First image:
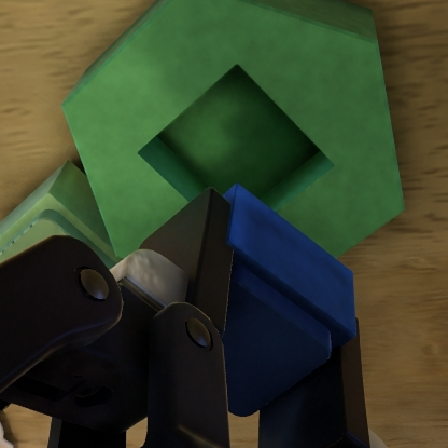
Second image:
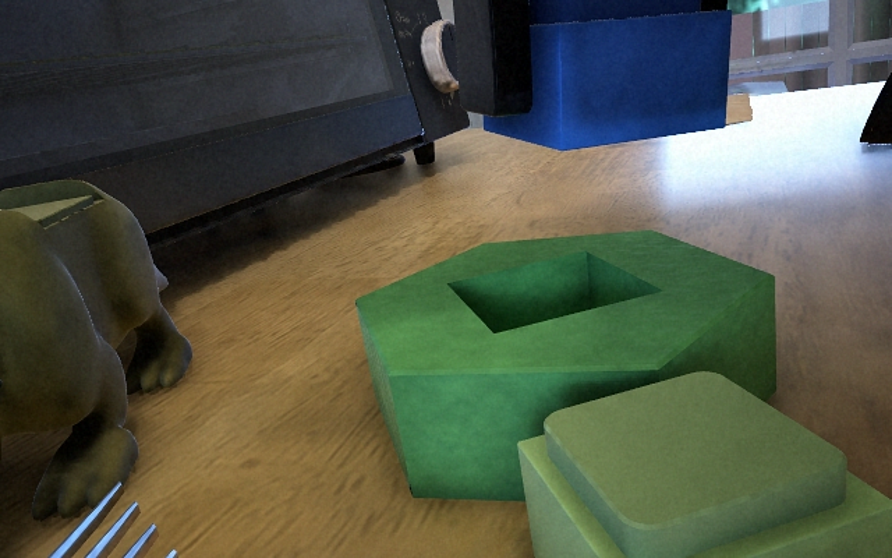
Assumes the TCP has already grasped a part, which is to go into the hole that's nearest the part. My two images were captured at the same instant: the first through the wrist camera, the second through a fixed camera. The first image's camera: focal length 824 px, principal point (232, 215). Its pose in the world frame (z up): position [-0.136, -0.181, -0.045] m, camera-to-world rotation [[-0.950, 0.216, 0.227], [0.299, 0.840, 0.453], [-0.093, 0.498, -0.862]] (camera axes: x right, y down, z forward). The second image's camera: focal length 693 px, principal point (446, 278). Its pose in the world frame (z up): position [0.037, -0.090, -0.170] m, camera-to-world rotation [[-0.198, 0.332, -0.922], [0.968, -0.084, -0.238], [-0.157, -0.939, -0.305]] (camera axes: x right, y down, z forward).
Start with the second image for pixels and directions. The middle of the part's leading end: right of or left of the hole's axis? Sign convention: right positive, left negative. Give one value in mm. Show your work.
Leading end at (595, 129), hole at (545, 286)
Gap along the axis ≈ 29.8 mm
Pushed straight in, it lands at (609, 279)
Its miss has a component of 64.1 px right
Scale that way ≈ 5.07 px/mm
Offset = 64.1 / 5.07 = 12.6 mm
Answer: +12.6
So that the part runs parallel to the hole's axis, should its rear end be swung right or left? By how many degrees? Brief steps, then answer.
Leading end at (595, 129)
20 mm back along its center line: (596, 14)
If it were straight, that would be at (585, 16)
The difference has a component of 10.3 px right
At about 5.83 px/mm, that's 10.3 / 5.83 = 1.8 mm
Its rear end leans asin(1.8 / 20) = 5° that way, so its leading end points left
Answer: 5° left
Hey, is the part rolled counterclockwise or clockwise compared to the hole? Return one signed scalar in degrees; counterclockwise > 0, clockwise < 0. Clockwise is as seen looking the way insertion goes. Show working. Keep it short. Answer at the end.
Across its leading end, its midline runs from (517, 140) to (668, 119)
Matched to the hole, that would run from (514, 139) to (673, 120)
So it's rolled about 5° counterclockwise
Answer: +5
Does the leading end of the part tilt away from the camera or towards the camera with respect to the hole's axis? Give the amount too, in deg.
1° away
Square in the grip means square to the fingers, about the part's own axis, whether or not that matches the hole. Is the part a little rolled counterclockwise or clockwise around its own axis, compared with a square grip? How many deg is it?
5° counterclockwise
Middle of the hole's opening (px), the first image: (235, 159)
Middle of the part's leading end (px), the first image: (245, 272)
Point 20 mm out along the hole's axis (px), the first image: (226, 200)
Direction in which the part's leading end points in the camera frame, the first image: [0.08, -0.57, 0.82]
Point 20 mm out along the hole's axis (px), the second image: (534, 190)
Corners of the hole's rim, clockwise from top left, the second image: (446, 283), (585, 251), (663, 290), (493, 333)
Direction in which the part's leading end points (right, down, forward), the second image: [0.07, 0.94, 0.34]
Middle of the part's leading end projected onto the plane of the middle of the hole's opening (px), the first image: (255, 203)
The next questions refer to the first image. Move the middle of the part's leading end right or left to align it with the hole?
Left
